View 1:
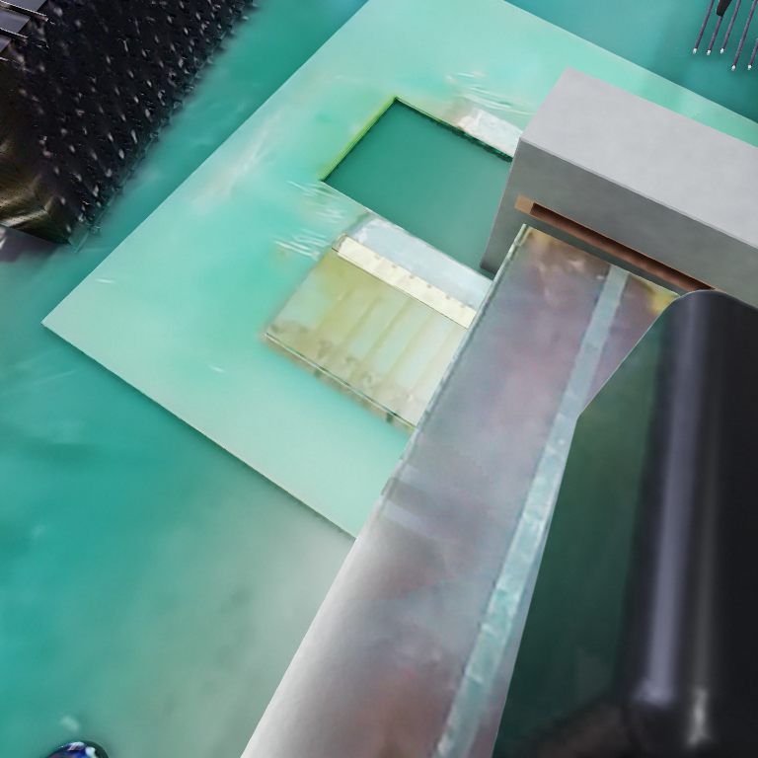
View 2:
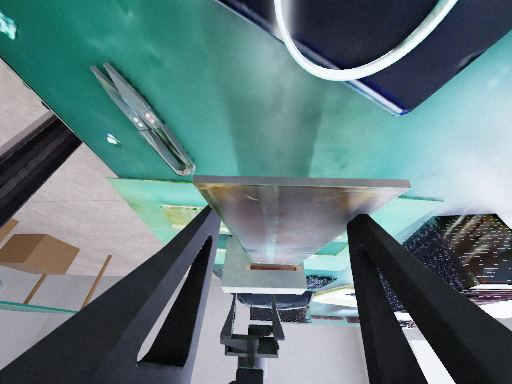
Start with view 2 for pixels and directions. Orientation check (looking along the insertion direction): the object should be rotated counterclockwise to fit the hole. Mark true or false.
True
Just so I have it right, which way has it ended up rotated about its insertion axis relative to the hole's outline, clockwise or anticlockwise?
Clockwise
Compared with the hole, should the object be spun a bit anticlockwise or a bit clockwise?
anticlockwise
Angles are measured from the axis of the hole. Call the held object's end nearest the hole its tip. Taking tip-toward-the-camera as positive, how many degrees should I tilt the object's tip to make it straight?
12 degrees
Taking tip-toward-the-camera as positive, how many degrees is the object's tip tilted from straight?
-12 degrees
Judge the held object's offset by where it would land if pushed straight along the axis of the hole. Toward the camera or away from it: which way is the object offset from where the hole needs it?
Away
